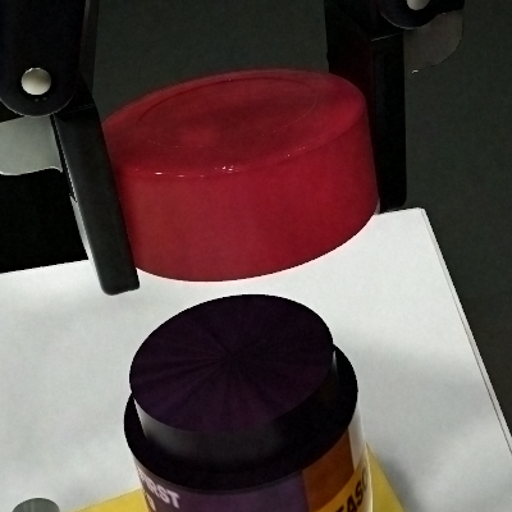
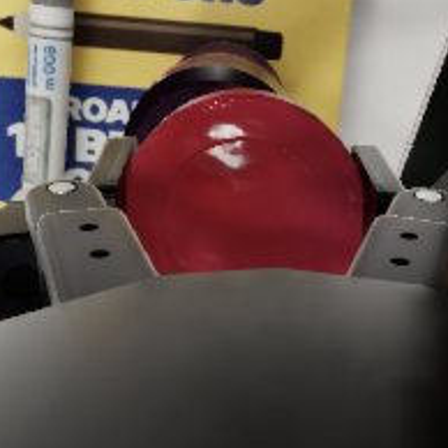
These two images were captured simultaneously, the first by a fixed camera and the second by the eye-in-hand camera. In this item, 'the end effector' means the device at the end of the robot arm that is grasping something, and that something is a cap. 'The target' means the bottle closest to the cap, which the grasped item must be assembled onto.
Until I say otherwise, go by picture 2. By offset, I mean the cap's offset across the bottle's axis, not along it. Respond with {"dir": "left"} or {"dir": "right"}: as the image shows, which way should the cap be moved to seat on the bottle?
{"dir": "left"}
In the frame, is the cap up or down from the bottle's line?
It's down from the line in the frame.
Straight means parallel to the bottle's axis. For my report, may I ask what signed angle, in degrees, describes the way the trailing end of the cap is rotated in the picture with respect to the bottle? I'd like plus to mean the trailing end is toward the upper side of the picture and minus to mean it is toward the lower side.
+5°
